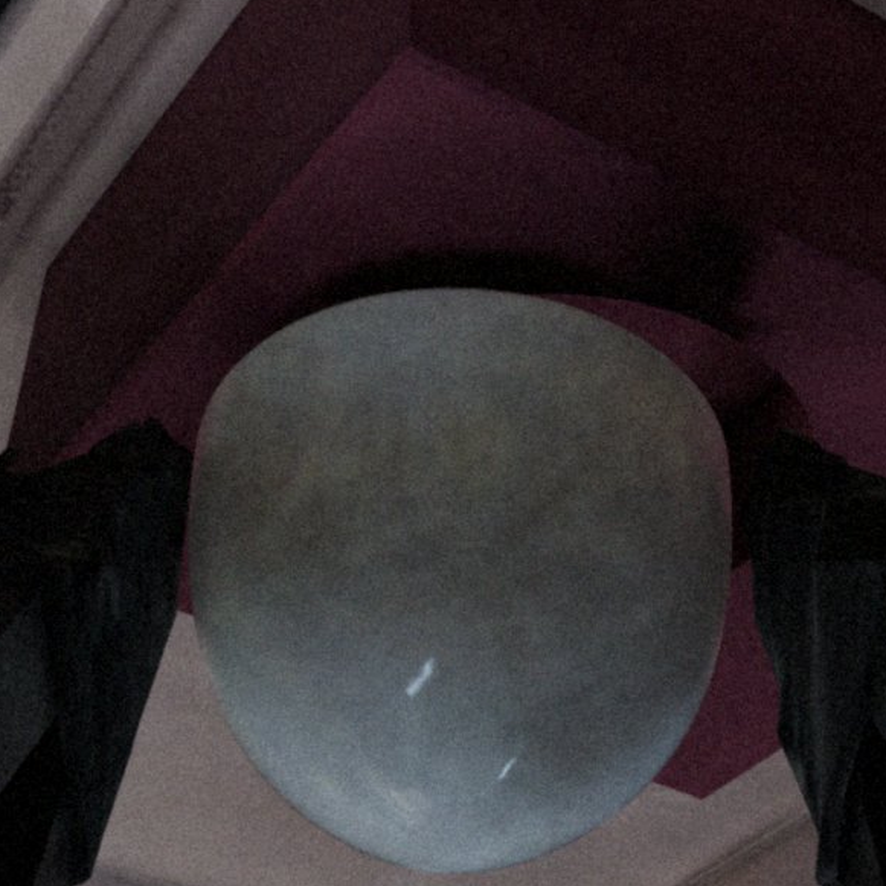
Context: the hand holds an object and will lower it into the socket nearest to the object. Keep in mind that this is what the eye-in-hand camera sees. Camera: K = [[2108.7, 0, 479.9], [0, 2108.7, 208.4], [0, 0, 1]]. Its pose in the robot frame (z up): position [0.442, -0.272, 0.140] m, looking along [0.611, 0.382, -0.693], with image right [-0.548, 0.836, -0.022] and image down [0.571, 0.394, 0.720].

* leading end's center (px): (460, 461)
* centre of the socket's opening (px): (553, 467)
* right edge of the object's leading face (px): (726, 465)
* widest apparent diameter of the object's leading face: 527 px
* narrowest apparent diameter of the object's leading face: 340 px
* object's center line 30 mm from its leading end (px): (446, 835)
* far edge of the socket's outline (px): (547, 612)
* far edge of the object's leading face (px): (461, 617)
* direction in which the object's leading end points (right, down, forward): [0.02, -0.69, 0.72]
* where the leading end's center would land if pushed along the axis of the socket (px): (463, 378)
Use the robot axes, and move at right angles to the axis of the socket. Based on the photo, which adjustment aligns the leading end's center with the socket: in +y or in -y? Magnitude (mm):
+y, 11.8 mm
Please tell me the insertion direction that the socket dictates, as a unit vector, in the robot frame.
[0.00, 0.00, -1.00]
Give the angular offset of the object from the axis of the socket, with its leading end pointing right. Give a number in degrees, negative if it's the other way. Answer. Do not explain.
0
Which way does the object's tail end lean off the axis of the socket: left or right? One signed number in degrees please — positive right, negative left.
0
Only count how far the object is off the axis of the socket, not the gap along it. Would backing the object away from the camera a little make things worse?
No
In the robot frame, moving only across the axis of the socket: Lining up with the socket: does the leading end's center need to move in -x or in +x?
+x
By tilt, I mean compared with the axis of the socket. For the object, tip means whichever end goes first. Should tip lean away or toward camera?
toward
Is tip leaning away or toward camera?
away
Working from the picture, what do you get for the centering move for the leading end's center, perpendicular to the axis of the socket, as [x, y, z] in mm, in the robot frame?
[5.1, 11.8, 0.0]
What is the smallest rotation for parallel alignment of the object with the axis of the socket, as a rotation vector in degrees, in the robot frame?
[-1, 2, 0]
